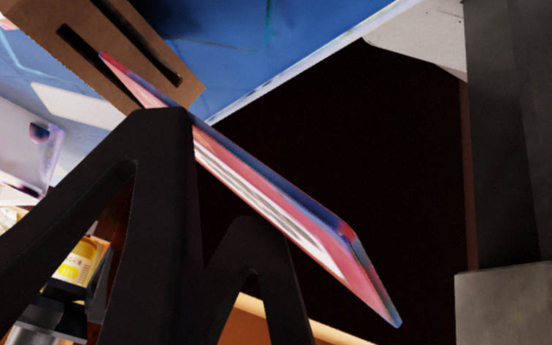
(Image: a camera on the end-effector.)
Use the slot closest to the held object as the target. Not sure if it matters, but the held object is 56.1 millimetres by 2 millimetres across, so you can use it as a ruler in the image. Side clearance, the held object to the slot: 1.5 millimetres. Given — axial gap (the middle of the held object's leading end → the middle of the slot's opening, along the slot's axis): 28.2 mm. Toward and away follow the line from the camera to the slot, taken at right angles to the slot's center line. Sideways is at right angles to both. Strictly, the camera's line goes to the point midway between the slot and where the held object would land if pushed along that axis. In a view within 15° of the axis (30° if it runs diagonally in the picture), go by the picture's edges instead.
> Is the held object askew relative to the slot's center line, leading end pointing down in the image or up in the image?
down
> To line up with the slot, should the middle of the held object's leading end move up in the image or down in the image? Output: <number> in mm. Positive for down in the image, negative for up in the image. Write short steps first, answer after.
Leading end at (145, 104), slot at (112, 74)
Gap along the axis ≈ 28.2 mm
Pushed straight in, it lands at (113, 73)
Its miss has a component of 1.8 px up in the image
Scale that way ≈ 2.55 px/mm
Offset = 1.8 / 2.55 = 0.7 mm
So: 0.7
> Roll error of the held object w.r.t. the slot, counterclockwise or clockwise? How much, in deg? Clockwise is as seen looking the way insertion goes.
clockwise, 5°
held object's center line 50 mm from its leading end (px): (242, 181)
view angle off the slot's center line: 33°
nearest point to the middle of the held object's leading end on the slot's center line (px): (144, 105)
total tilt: 3°
